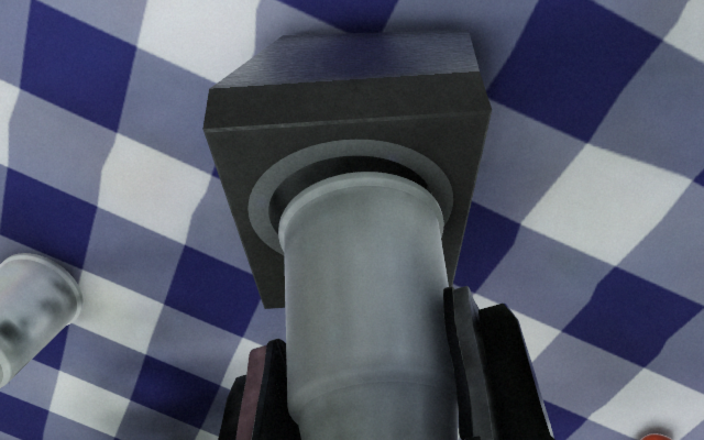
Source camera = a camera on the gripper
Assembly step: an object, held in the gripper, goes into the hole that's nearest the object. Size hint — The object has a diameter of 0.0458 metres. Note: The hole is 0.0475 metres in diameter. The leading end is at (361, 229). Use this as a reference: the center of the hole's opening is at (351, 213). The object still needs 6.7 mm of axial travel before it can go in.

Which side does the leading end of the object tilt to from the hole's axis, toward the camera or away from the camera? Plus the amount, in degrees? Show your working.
If it were straight, the object would be seen about 54° from end-on
It's seen about 50° from end-on
Its rear end leans 54 - 50 = 4° toward the camera, so its leading end points away from the camera
So: Away, 4 deg
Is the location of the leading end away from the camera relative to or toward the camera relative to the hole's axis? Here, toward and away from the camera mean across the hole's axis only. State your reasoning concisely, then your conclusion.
Leading end at (361, 229), hole at (351, 213)
Gap along the axis ≈ 6.7 mm
Pushed straight in, it lands at (359, 210)
Its miss has a component of 1.8 px toward the camera
Scale that way ≈ 2.14 px/mm
Offset = 1.8 / 2.14 = 0.8 mm
So: Toward
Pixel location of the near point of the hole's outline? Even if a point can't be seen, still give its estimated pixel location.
(346, 156)
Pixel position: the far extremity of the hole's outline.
(355, 258)
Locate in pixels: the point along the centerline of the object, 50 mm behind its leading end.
(376, 403)
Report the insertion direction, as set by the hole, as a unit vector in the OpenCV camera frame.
[-0.06, -0.79, 0.61]
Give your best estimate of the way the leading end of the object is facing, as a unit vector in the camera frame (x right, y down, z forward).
[-0.06, -0.76, 0.65]
